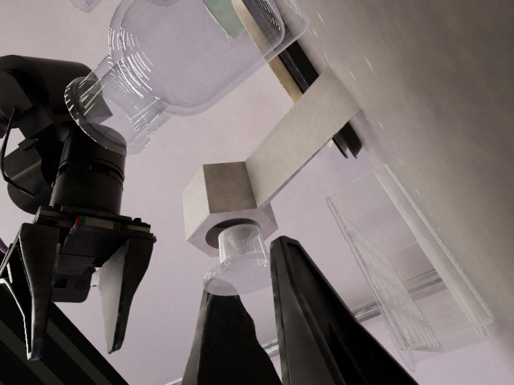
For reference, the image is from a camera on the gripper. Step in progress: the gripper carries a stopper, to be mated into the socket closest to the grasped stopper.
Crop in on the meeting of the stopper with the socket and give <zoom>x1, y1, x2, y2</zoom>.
<zoom>160, 180, 300, 320</zoom>
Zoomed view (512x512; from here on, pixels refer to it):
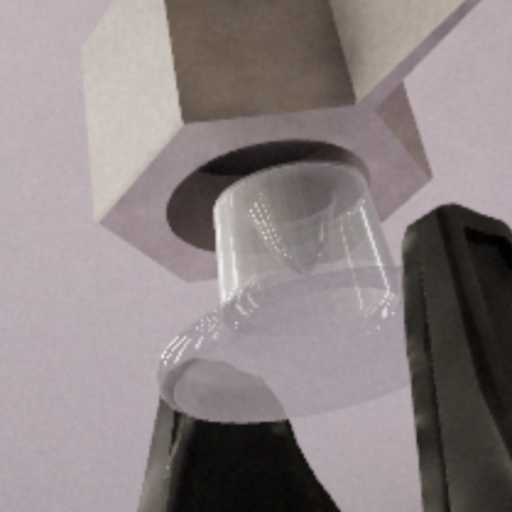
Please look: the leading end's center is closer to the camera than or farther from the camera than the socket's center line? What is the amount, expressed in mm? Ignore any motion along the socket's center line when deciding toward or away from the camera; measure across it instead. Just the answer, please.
closer, 4.4 mm
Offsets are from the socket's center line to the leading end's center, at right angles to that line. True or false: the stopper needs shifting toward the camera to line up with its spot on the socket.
False
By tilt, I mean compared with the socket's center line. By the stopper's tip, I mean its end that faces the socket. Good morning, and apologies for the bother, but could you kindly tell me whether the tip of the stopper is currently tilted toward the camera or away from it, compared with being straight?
Toward
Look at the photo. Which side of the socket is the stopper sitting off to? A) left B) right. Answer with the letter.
B
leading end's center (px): x=290, y=199
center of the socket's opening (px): x=270, y=200
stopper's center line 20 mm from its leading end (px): x=321, y=347
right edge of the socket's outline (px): x=371, y=179
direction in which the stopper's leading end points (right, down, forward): [-0.22, -0.80, 0.55]
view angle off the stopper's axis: 63.5°
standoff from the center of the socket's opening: 3.1 mm
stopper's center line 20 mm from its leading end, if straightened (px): x=320, y=342
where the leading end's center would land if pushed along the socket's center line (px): x=286, y=179
